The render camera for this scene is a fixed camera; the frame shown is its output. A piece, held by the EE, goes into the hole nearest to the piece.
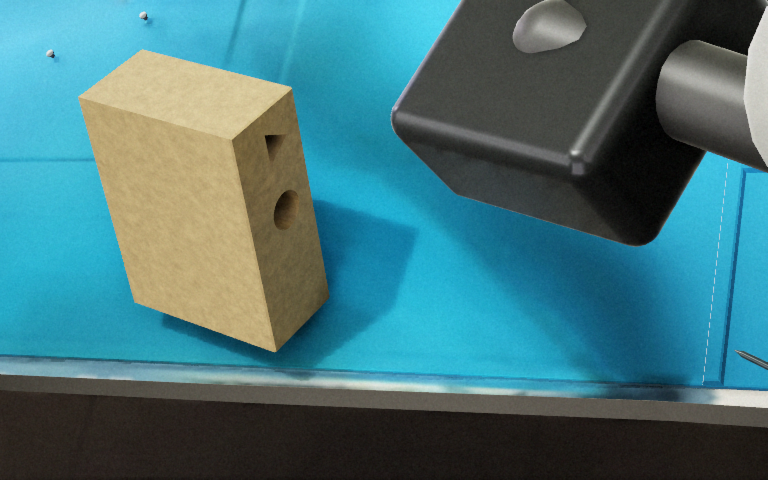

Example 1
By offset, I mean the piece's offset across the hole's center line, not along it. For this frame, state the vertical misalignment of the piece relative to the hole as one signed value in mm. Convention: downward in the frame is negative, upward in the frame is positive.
-1 mm
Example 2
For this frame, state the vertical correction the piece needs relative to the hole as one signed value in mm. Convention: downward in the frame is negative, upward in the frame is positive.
+1 mm
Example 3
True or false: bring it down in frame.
False
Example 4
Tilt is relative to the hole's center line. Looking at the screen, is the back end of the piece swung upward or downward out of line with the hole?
downward
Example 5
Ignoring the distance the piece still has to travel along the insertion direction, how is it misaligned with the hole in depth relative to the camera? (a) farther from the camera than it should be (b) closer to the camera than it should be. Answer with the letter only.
b
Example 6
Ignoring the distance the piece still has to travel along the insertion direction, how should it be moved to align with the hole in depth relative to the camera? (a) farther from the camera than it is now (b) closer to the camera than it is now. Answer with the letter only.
a
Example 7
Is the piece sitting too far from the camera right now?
No
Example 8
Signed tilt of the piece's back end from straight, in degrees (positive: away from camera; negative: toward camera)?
+6°
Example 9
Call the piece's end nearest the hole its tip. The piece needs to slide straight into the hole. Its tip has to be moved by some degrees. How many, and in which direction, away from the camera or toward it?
6 degrees, away from the camera.
